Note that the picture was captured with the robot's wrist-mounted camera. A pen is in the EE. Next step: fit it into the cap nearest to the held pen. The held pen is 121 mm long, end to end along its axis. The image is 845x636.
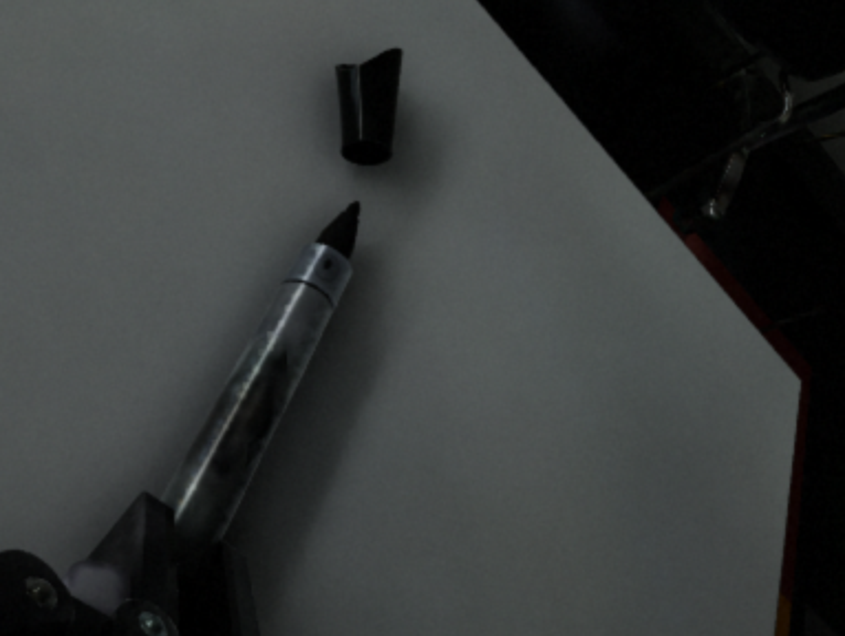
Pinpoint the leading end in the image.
x=357, y=201
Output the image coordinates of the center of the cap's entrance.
x=366, y=152
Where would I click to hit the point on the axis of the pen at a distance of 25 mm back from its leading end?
x=323, y=266
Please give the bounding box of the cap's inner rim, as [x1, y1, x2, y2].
[344, 141, 388, 164]
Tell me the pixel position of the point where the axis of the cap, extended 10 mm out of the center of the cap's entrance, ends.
x=364, y=182
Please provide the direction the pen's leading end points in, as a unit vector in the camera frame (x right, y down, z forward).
[0.34, -0.69, 0.64]
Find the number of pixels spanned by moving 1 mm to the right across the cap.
3.3
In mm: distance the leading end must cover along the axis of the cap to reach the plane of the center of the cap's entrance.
16.6 mm
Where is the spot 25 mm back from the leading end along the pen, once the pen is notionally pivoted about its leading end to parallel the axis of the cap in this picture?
x=352, y=282
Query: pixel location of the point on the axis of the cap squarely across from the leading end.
x=363, y=202
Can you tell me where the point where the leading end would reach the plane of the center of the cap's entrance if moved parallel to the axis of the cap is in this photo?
x=360, y=152
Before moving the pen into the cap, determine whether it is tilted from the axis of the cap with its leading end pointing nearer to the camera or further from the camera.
Further
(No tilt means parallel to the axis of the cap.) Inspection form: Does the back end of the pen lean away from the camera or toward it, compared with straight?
The back end leans 14° toward the camera.
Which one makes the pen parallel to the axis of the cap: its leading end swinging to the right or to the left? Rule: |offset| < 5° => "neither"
Left
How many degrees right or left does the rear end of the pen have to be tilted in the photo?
19° right.
